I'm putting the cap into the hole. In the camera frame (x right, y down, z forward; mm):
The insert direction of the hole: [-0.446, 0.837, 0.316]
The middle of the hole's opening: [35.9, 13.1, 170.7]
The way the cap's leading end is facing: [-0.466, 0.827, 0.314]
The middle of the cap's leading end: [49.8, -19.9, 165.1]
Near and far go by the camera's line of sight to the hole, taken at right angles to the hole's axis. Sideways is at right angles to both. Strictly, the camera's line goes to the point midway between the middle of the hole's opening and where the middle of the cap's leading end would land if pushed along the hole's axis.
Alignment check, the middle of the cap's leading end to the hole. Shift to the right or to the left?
right
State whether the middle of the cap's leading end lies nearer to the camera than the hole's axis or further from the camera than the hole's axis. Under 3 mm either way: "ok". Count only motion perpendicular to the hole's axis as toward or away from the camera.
further
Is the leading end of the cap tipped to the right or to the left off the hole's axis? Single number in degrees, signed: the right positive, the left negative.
-1
